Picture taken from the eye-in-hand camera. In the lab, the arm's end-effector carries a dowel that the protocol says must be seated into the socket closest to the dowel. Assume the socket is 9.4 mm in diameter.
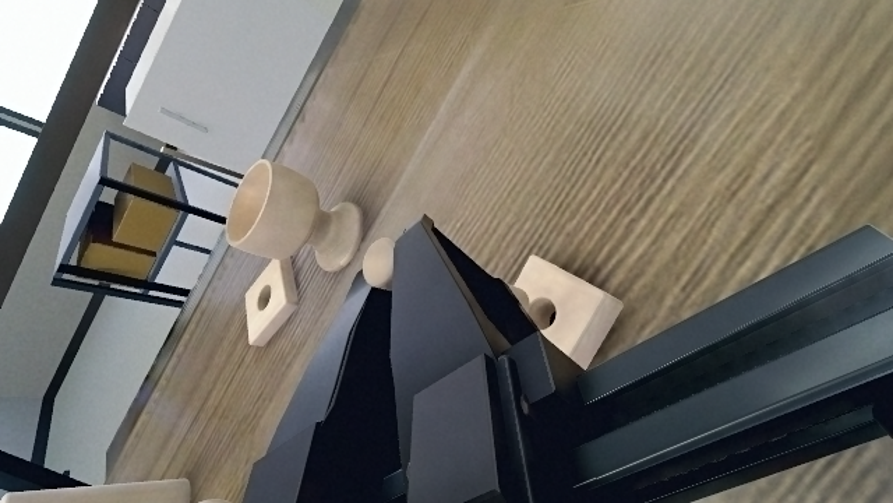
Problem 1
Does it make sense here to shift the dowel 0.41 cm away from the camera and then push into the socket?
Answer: No. Tilt the dowel's rear end 4° away from the camera, pivoting on its leading end. Then make that move, and guide it straight in.
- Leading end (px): [514, 304]
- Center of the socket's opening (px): [540, 313]
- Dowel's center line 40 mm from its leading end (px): [413, 271]
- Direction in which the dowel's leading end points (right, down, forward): [0.61, 0.25, 0.75]
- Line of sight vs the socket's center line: 31°
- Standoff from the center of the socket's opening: 2.04 cm
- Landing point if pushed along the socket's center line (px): [551, 318]
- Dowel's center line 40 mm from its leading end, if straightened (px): [405, 263]
